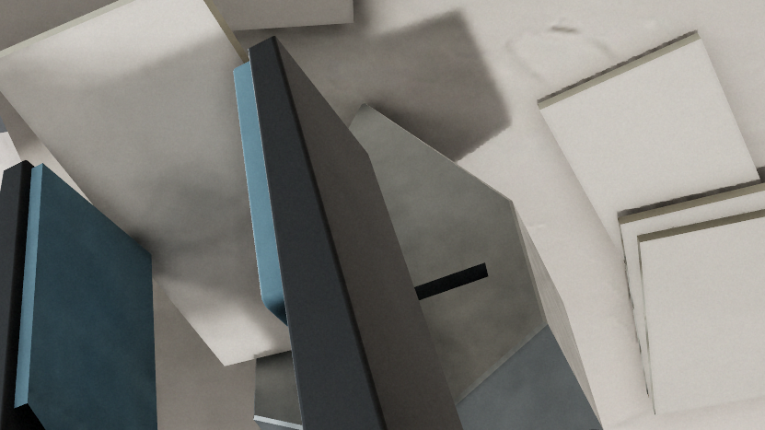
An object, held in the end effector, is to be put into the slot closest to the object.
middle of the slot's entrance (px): (385, 304)
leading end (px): (314, 339)
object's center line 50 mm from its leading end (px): (163, 133)
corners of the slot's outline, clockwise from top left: (289, 330), (485, 262), (488, 276), (289, 345)
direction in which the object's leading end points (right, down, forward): [0.48, 0.73, 0.48]
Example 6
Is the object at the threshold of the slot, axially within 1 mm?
yes
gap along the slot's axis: 0.8 mm
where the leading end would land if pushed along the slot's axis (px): (316, 342)
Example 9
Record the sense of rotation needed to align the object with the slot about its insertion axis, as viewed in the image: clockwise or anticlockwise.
anticlockwise
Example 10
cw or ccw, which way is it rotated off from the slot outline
cw
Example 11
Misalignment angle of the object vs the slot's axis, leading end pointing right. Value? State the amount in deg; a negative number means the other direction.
1
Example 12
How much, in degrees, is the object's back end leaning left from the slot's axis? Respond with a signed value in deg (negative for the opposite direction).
1
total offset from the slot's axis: 13.7 mm
